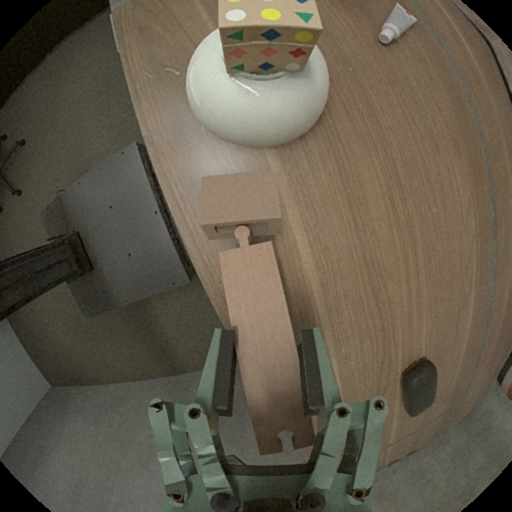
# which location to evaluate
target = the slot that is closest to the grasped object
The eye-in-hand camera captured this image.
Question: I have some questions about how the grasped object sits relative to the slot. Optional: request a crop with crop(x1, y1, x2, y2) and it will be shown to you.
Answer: crop(120, 160, 380, 420)
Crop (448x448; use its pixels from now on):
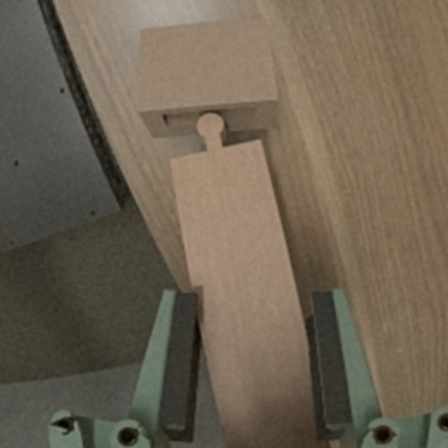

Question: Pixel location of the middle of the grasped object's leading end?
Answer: (209, 118)

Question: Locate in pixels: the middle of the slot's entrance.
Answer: (209, 116)

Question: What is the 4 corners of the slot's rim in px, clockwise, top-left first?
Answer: (161, 114), (256, 106), (255, 119), (166, 126)

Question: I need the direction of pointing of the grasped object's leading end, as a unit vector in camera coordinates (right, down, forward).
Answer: [-0.20, -0.92, 0.33]

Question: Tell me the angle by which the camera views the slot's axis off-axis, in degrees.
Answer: 64 deg

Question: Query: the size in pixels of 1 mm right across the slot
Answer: 2.3

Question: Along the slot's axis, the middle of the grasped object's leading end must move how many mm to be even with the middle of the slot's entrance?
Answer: 0.9 mm

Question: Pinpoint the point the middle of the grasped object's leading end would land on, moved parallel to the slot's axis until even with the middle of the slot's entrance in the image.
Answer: (209, 116)

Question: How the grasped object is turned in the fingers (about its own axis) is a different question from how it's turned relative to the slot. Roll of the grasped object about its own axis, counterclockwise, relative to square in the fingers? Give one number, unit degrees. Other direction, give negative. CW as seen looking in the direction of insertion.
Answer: 2

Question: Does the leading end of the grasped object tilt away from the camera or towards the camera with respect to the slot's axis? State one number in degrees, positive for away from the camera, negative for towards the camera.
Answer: 1

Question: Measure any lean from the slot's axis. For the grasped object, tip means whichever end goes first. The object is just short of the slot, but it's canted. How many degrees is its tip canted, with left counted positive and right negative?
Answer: +7°

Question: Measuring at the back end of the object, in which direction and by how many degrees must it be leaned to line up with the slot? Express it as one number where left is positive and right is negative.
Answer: +7°

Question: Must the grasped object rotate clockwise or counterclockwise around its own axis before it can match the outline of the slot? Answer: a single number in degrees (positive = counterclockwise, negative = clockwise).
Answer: -3

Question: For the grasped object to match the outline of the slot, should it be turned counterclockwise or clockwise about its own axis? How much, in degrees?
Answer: clockwise, 3 deg

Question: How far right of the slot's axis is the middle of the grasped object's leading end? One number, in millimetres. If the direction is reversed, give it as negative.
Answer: -0.2

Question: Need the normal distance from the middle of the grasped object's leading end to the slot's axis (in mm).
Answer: 0.3 mm
